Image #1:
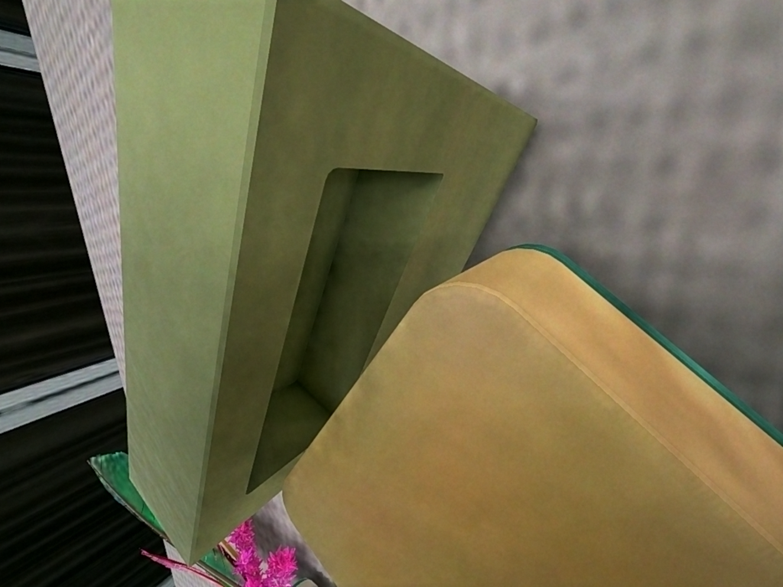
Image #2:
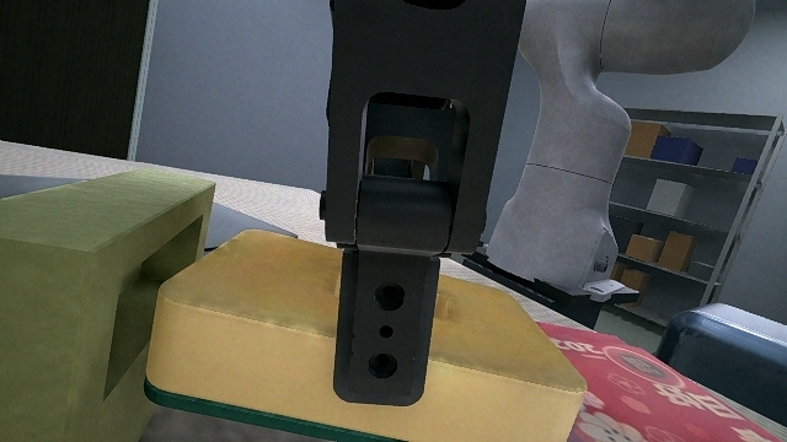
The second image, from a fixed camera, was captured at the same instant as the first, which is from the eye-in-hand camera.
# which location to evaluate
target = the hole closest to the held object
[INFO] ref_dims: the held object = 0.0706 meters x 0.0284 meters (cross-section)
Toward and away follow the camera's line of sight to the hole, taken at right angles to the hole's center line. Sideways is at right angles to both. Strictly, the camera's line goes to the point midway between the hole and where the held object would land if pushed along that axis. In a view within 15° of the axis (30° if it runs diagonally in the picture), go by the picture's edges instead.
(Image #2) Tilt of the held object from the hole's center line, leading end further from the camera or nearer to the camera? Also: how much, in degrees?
10° further
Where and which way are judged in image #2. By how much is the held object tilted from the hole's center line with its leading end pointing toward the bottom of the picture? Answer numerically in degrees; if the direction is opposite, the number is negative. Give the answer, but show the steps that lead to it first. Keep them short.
Leading end at [203, 290]
50 mm back along its center line: [354, 325]
If it were straight, that would be at [354, 312]
The difference has a component of 12.4 px toward the bottom of the picture
At about 3.0 px/mm, that's 12.4 / 3.0 = 4.1 mm
Its rear end leans asin(4.1 / 50) = 5° that way, so its leading end points toward the top of the picture
=> -5
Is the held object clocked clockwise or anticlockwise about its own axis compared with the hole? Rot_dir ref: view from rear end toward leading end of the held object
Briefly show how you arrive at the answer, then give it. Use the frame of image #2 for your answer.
Across its leading end, its midline runs from [196, 329] to [210, 249]
Matched to the hole, that would run from [195, 330] to [211, 248]
So it's rolled about 2° anticlockwise
=> Anticlockwise
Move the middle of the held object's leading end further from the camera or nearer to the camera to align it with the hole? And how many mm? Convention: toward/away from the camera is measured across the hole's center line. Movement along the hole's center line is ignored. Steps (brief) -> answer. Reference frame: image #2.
Image #2: leading end at [203, 290], hole at [166, 282]
Image #1: leading end at [380, 376], hole at [336, 347]
Let g be the gap along the axis, d the offset away from image #2's camera, and s the offset downward in image #2
s ≈ 0.7 mm
In image #2 it looks 10.6 mm out along the axis: 0.98 g + 0.22 d = 10.6
In image #1 it looks -1.1 mm across the axis (down is positive): -0.94 d - 0.35 s = -1.1
Solving: g = 10.6 mm, d = 0.9 mm
=> 0.9 mm nearer
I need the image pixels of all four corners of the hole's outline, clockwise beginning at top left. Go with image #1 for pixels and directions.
[328, 167], [444, 173], [340, 422], [244, 497]
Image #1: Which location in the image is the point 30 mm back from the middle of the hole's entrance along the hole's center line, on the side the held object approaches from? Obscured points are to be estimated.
[461, 452]
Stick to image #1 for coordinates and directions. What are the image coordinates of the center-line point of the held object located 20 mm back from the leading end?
[457, 461]
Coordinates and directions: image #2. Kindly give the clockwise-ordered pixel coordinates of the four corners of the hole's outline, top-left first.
[120, 279], [203, 213], [191, 284], [102, 403]
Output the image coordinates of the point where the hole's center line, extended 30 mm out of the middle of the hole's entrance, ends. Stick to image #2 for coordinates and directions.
[265, 297]
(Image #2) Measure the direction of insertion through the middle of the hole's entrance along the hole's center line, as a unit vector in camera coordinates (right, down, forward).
[-0.94, -0.20, -0.27]
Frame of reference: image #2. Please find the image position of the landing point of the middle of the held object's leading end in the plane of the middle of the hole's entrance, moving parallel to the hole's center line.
[166, 285]
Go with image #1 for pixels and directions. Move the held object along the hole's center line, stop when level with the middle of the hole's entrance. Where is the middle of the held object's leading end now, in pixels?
[341, 343]
